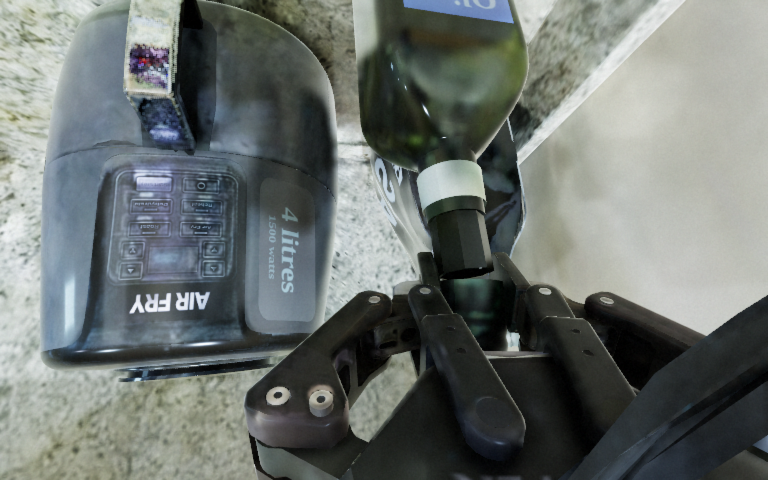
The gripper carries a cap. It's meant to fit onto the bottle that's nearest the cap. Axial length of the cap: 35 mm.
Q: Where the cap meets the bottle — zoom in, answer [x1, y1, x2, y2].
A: [420, 250, 520, 350]
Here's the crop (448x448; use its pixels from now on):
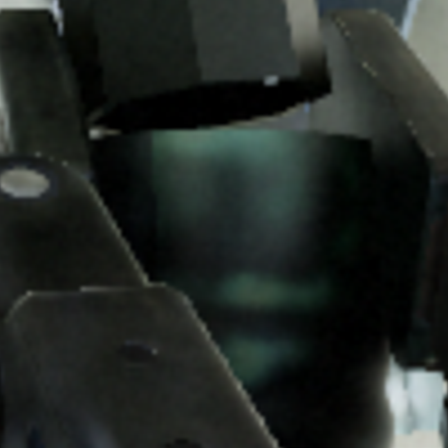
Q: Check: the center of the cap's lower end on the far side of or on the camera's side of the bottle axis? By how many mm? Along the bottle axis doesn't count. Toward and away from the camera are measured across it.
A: Can't tell exactly from this view: probably between 4 mm to the camera's side and 6 mm to the far side. I'd look again from closer, or from another side.
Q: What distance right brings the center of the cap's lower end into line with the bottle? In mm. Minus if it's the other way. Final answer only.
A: 0
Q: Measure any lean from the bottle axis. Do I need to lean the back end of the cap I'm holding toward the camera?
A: Yes.
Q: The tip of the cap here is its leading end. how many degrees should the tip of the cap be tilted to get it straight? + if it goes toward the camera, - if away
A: -3.5°
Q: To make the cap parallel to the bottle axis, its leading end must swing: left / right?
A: left
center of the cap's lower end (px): (210, 147)
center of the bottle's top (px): (201, 109)
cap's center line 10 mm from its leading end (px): (215, 249)
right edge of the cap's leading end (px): (373, 144)
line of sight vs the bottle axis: 78.7 degrees
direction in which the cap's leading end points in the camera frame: [0.01, -0.97, 0.24]
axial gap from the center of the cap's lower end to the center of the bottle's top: 4 mm
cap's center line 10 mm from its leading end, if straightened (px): (227, 248)
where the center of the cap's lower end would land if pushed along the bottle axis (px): (204, 108)
